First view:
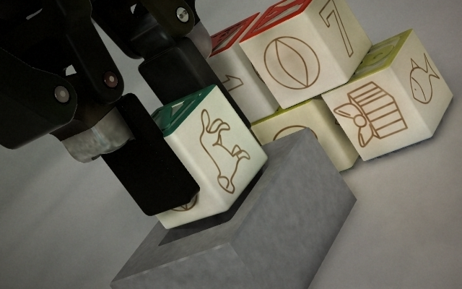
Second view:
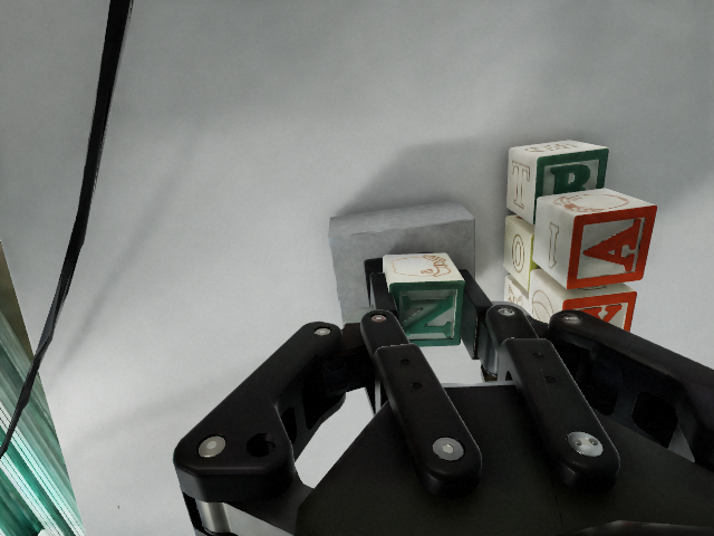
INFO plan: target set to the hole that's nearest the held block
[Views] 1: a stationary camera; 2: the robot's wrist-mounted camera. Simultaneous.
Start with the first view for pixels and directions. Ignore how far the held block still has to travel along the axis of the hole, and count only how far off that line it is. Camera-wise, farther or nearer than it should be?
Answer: Farther
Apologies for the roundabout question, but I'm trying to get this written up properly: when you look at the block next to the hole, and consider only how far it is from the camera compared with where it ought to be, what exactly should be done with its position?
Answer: Move it closer to the camera
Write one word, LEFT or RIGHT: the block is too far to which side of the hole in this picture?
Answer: RIGHT
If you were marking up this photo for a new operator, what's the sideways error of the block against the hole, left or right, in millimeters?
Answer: Right, 3.2 mm
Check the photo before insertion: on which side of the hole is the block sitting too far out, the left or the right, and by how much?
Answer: The right, 3.2 mm
